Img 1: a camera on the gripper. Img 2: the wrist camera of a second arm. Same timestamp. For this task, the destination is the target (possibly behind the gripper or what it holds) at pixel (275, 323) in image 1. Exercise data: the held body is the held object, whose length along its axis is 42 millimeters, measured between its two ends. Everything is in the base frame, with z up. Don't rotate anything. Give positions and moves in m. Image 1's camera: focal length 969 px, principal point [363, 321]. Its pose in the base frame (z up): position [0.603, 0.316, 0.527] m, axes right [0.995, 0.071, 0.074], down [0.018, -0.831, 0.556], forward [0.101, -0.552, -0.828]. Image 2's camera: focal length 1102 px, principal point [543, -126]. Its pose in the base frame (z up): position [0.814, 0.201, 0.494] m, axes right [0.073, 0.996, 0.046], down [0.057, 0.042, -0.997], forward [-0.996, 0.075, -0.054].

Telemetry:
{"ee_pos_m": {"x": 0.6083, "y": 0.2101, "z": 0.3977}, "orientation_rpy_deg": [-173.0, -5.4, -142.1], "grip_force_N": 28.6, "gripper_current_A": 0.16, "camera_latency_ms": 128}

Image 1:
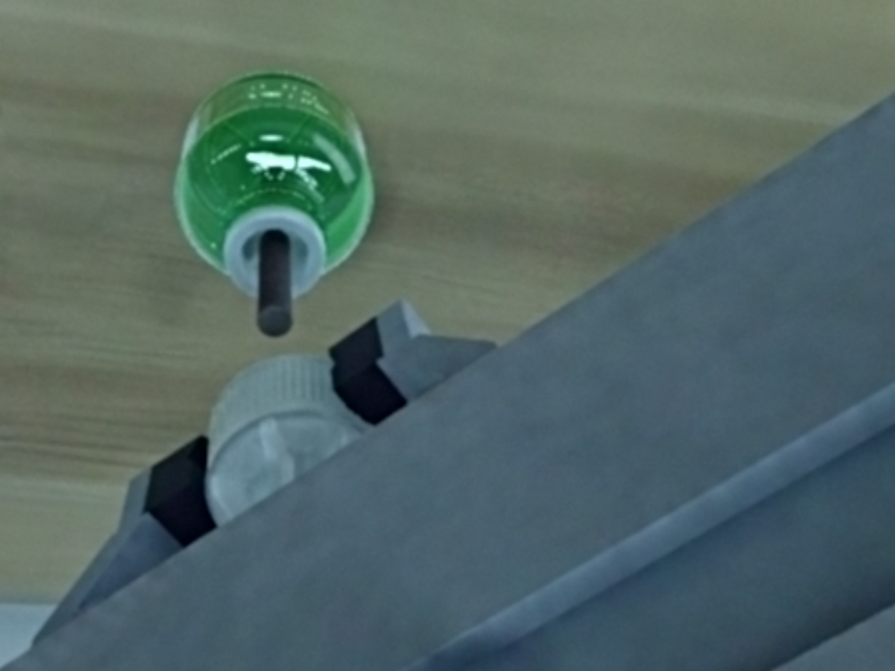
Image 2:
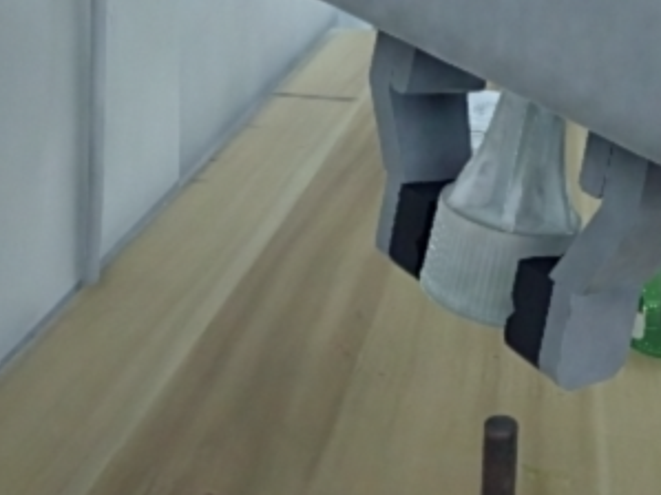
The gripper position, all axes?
{"x": 0.6083, "y": 0.2101, "z": 0.3977}
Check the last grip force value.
28.6 N
